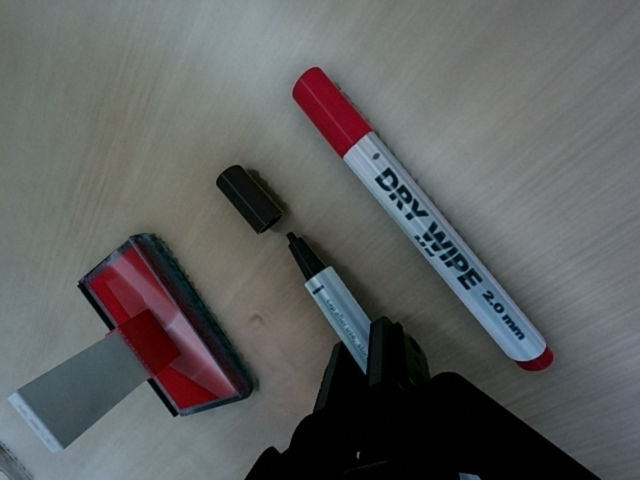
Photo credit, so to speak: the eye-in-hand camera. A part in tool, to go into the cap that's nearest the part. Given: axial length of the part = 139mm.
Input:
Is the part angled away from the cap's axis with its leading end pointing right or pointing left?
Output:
right

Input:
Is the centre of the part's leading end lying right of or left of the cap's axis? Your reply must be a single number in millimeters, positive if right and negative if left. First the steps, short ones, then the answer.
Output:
Leading end at (289, 233), cap at (271, 223)
Gap along the axis ≈ 9.3 mm
Pushed straight in, it lands at (276, 219)
Its miss has a component of 6.8 px right
Scale that way ≈ 2.04 px/mm
Offset = 6.8 / 2.04 = 3.3 mm
=> +3.3

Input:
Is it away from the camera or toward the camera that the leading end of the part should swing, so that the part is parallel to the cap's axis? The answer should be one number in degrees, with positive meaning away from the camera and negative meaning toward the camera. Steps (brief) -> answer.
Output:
If it were straight, the part would be seen about 86° from end-on
It's seen about 74° from end-on
Its back end leans 86 - 74 = 12° toward the camera, so its leading end points away from the camera
=> -12
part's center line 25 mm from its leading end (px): (317, 275)
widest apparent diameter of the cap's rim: 29 px
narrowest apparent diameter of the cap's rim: 4 px
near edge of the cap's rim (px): (269, 222)
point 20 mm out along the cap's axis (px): (298, 254)
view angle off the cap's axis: 82°
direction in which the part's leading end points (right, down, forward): [-0.57, -0.80, 0.18]
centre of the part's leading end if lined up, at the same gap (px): (283, 238)
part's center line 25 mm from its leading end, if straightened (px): (322, 271)
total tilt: 13°
